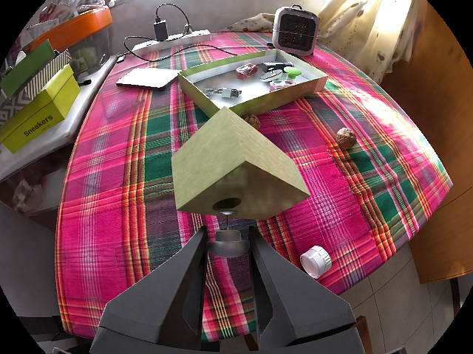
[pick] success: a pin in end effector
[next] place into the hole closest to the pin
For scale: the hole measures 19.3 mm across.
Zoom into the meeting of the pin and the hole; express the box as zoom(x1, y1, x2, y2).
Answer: zoom(170, 170, 280, 280)
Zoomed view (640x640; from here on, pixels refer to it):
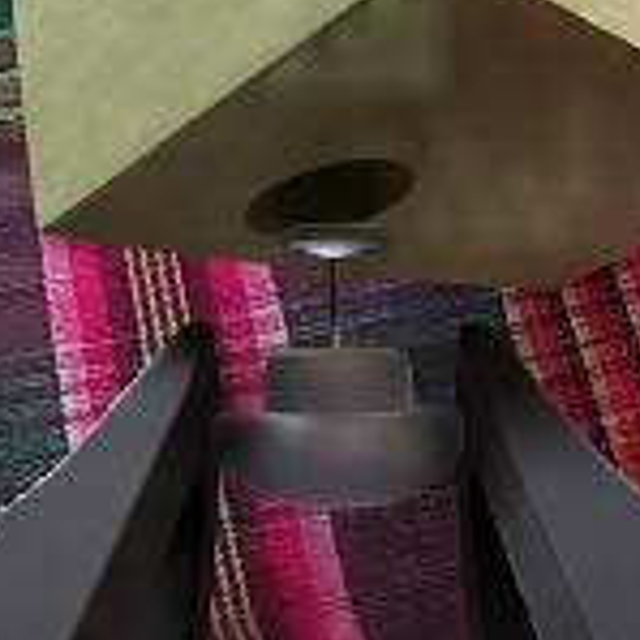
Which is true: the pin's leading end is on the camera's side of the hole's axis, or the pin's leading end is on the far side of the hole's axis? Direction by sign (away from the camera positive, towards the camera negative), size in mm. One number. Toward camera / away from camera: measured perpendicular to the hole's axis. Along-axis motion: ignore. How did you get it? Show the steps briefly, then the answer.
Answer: Leading end at (333, 226), hole at (330, 200)
Gap along the axis ≈ 3.3 mm
Pushed straight in, it lands at (325, 199)
Its miss has a component of 2.1 px towards the camera
Scale that way ≈ 3.33 px/mm
Offset = 2.1 / 3.33 = 0.6 mm
=> -0.6
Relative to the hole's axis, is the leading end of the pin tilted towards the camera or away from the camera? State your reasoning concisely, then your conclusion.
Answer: If it were straight, the pin would be seen about 70° from end-on
It's seen about 82° from end-on
Its tail end leans 82 - 70 = 12° away from the camera, so its leading end points towards the camera
=> Towards
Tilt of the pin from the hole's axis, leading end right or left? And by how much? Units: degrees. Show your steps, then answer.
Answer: Leading end at (333, 226)
30 mm back along its center line: (340, 504)
If it were straight, that would be at (409, 496)
The difference has a component of 70.8 px left
At about 9.81 px/mm, that's 70.8 / 9.81 = 7.2 mm
Its tail end leans asin(7.2 / 30) = 14° that way, so its leading end points right
=> 14° right
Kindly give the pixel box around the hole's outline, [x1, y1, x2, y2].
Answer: [244, 159, 414, 236]
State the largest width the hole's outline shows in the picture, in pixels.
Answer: 176
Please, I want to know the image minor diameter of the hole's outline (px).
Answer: 64
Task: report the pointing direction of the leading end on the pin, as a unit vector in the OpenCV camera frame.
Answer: [-0.03, -0.95, 0.31]
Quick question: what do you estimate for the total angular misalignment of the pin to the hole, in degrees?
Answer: 18
